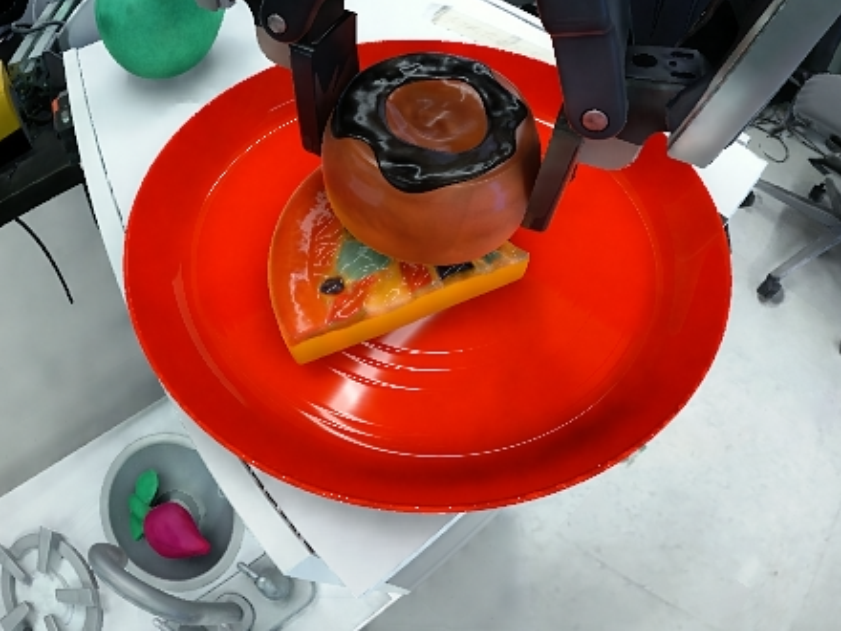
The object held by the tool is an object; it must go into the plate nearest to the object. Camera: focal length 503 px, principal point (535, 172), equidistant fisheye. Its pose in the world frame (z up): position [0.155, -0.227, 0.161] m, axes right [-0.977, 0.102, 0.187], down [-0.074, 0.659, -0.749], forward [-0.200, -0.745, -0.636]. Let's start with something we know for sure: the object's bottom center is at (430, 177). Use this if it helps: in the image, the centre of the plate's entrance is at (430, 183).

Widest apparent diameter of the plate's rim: 592 px
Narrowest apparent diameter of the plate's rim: 456 px
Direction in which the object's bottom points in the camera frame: [-0.21, 0.67, 0.71]
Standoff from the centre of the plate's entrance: 4.0 mm
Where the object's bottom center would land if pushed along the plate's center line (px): (430, 187)
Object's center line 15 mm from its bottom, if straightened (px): (434, 135)

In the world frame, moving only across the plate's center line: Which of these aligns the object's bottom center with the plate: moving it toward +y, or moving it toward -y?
-y

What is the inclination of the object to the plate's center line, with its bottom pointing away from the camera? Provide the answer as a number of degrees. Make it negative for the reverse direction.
6

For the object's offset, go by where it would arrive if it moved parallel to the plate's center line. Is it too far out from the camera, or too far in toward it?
Too far in toward the camera, 2.0 mm.

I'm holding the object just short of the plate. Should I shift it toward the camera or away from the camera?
I should shift it away from the camera.

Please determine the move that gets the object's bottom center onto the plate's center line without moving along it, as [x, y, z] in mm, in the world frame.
[0.1, -2.0, 0.0]

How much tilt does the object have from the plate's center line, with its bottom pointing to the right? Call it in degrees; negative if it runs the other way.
-1

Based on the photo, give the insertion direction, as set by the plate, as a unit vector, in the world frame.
[0.00, 0.00, -1.00]

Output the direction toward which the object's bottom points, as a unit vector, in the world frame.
[0.02, -0.11, -0.99]
